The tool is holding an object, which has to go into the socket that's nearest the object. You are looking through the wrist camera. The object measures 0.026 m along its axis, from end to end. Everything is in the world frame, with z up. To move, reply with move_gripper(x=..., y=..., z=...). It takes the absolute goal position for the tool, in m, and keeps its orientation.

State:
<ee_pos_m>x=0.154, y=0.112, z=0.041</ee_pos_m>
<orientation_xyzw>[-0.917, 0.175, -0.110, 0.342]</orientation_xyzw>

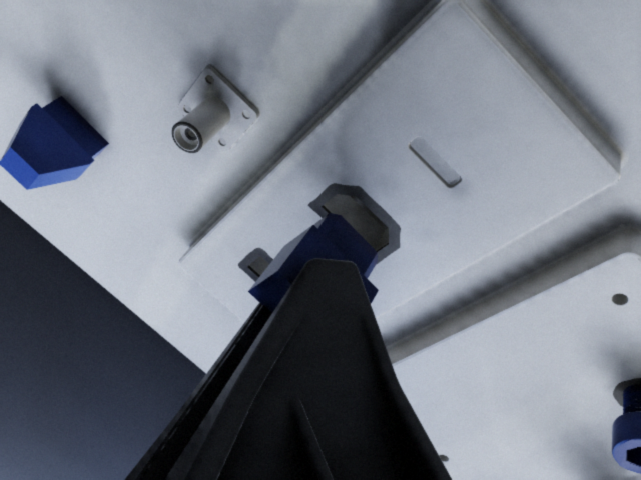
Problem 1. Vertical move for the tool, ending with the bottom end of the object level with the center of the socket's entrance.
move_gripper(x=0.154, y=0.112, z=0.031)
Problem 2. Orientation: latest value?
[-0.917, 0.175, -0.110, 0.342]
